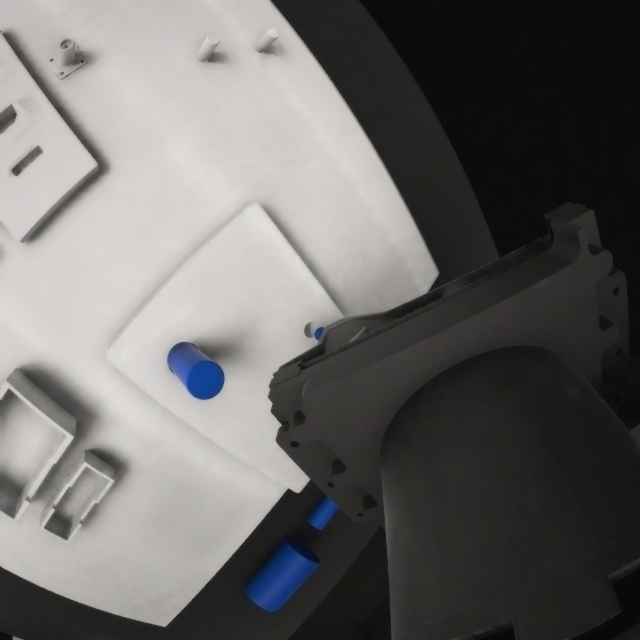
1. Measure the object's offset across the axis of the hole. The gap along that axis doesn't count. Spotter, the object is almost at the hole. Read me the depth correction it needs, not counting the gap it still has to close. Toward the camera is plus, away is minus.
+4 mm
